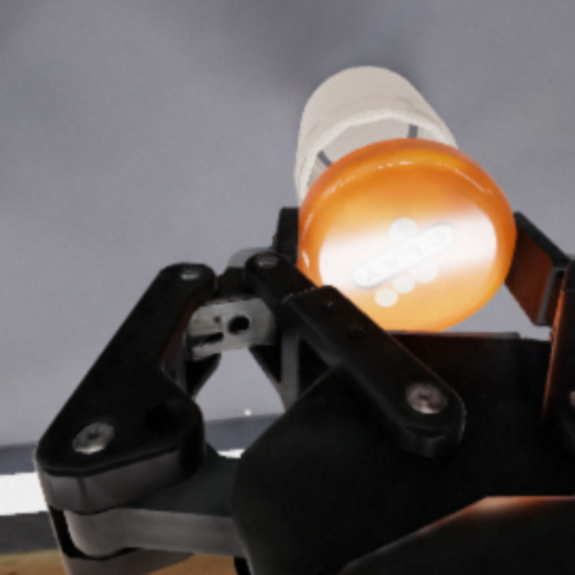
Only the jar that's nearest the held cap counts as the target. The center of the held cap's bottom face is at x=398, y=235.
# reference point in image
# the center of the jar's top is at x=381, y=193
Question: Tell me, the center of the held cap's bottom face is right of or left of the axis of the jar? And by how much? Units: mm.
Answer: Right, 1.6 mm
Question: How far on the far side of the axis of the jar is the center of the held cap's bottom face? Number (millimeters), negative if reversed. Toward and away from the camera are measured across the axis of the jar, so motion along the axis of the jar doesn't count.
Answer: 4.8
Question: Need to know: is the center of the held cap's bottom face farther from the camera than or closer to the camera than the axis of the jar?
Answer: Farther
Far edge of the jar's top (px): x=401, y=259
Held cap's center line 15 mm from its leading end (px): x=406, y=259
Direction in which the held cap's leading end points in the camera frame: [0.00, -0.45, 0.89]
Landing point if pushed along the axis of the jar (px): x=388, y=202
